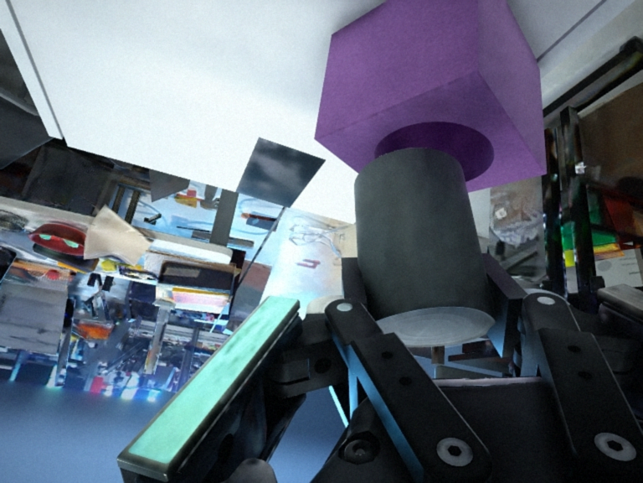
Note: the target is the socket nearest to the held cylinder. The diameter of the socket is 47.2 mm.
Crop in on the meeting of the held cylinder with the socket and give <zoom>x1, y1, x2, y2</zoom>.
<zoom>210, 0, 590, 380</zoom>
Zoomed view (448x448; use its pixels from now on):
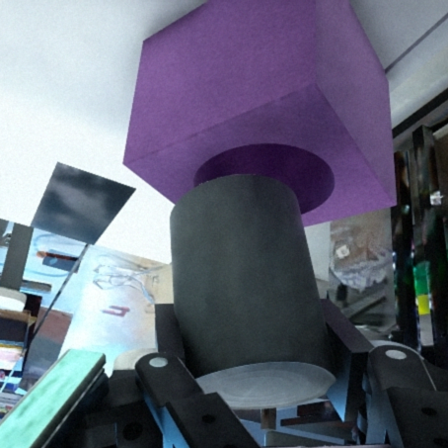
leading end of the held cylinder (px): (232, 215)
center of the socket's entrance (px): (261, 186)
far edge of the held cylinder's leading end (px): (232, 249)
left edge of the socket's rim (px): (193, 185)
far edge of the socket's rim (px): (258, 221)
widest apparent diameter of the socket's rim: 141 px
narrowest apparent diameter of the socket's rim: 77 px
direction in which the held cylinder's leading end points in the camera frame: [-0.02, -0.87, 0.50]
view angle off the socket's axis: 56 deg
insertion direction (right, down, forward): [0.13, -0.92, 0.37]
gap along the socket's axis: 11.5 mm
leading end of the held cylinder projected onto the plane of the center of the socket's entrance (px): (234, 187)

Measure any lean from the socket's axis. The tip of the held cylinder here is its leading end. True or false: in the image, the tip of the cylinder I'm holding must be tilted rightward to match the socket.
True

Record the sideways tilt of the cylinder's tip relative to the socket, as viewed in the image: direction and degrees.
Left, 10°

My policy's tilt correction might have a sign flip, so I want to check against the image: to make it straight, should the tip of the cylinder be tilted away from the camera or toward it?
The tip should be tilted toward the camera.

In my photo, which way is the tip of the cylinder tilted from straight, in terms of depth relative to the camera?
Away from the camera

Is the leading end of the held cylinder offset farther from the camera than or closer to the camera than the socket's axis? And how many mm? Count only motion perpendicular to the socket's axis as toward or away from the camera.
0.4 mm farther
